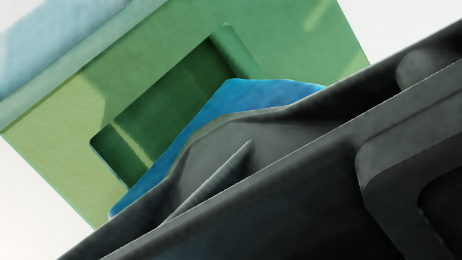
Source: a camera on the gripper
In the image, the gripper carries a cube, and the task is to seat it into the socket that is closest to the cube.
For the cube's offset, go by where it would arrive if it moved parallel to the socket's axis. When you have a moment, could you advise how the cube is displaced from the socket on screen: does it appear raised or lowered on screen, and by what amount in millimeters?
Lowered, 12.8 mm
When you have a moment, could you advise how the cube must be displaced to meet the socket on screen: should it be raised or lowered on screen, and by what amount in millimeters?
Raised, 12.8 mm
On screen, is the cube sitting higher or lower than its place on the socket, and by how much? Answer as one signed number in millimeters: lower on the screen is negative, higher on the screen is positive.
-12.8 mm
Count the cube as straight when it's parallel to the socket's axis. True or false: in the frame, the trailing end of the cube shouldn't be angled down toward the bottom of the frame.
False
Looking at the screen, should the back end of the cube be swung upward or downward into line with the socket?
downward
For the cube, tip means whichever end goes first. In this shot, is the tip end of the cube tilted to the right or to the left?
It's tilted to the left.
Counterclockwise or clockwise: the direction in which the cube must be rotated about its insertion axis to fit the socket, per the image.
clockwise
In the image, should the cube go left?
No
